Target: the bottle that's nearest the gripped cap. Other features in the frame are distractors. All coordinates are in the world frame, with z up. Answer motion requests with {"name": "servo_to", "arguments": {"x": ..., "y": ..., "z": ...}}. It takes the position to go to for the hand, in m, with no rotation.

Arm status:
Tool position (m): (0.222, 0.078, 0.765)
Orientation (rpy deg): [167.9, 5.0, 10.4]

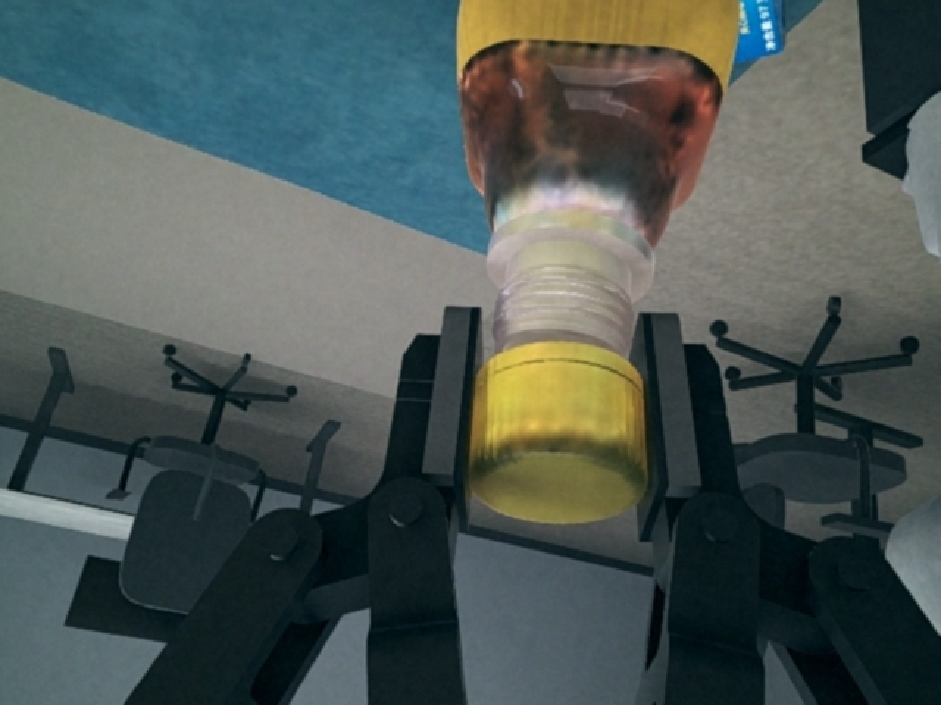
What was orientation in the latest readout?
[167.9, 5.0, 10.4]

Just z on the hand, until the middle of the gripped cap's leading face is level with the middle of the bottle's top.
{"name": "servo_to", "arguments": {"x": 0.222, "y": 0.078, "z": 0.759}}
